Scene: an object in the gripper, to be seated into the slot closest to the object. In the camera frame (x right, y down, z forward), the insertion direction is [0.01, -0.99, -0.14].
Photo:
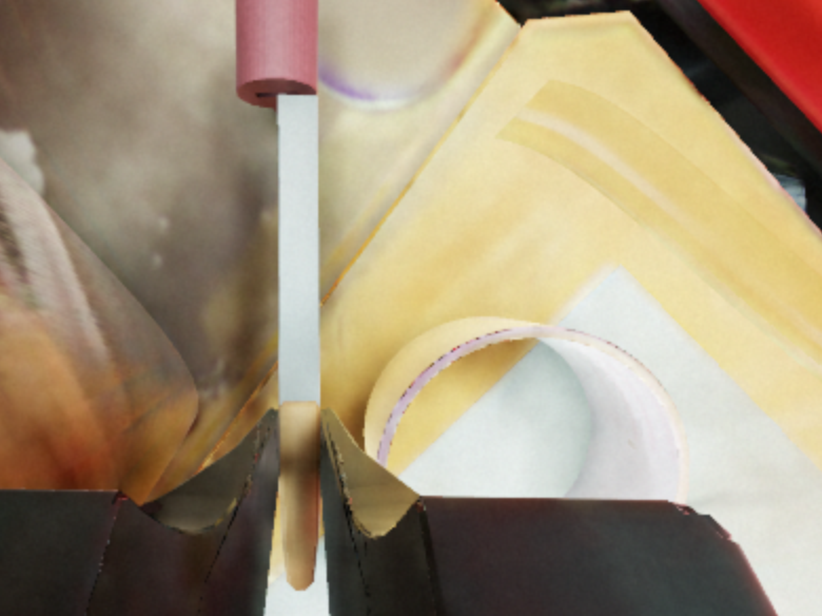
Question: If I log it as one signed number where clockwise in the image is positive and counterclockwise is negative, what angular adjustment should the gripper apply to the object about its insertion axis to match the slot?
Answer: -13°
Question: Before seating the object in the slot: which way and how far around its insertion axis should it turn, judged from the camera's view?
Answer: counterclockwise 13°
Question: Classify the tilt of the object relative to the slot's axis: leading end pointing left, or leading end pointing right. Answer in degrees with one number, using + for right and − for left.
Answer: 0
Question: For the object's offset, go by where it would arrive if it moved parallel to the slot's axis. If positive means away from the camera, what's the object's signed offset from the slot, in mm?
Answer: -5.0 mm
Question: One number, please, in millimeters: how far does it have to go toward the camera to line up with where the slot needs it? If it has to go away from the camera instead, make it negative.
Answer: -5.0 mm
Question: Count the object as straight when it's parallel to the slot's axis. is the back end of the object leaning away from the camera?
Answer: no
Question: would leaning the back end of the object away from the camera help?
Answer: yes
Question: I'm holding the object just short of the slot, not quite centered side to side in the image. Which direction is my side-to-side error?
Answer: Rightward.
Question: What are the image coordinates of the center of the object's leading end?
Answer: (297, 96)
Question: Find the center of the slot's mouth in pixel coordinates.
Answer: (276, 94)
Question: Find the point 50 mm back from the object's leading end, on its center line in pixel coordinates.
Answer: (298, 266)
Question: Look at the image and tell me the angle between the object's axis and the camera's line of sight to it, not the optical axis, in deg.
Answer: 61°
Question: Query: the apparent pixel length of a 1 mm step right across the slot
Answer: 3.3
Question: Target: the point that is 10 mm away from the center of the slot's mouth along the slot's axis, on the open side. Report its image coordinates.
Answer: (276, 129)
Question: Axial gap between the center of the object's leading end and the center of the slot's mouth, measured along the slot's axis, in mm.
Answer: 2.2 mm
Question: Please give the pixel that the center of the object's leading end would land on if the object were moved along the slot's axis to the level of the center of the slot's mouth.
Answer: (297, 88)
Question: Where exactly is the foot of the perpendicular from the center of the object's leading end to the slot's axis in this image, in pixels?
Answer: (276, 102)
